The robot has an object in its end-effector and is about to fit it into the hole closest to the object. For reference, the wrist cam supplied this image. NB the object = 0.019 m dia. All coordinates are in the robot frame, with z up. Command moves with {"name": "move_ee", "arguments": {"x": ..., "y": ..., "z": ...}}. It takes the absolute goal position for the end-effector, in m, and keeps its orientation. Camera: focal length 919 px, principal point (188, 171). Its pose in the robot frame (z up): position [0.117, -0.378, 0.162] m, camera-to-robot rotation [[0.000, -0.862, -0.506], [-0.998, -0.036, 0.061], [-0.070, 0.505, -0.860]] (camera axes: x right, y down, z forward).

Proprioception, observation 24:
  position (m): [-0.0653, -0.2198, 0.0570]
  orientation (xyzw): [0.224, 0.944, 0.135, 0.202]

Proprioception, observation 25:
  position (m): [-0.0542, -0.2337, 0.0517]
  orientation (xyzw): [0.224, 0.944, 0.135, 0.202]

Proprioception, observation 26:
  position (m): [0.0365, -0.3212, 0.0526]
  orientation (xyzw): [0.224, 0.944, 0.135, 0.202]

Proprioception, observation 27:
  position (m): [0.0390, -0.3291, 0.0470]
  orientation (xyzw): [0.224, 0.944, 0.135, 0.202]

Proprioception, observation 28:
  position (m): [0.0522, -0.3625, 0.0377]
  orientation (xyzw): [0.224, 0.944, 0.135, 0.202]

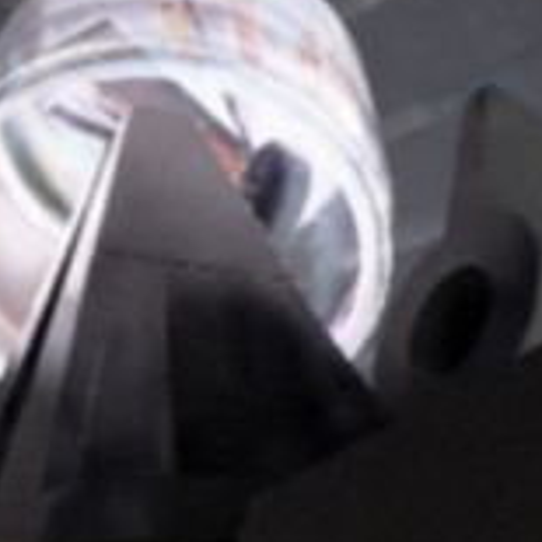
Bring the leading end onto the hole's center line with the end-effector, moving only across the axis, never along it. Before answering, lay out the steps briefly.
Now at [0.0522, -0.3625, 0.0377]
Move by [0.0011, -0.0007, 0.0093]
x: 0.0522 + 0.0011 = 0.0533
y: -0.3625 - 0.0007 = -0.3632
z: 0.0377 + 0.0093 = 0.0470
So: {"name": "move_ee", "arguments": {"x": 0.0533, "y": -0.3632, "z": 0.0470}}

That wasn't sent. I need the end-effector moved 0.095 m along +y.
{"name": "move_ee", "arguments": {"x": 0.0522, "y": -0.2675, "z": 0.0377}}

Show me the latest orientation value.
[0.224, 0.944, 0.135, 0.202]

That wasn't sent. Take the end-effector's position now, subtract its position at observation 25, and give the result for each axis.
[0.1064, -0.1288, -0.0140]
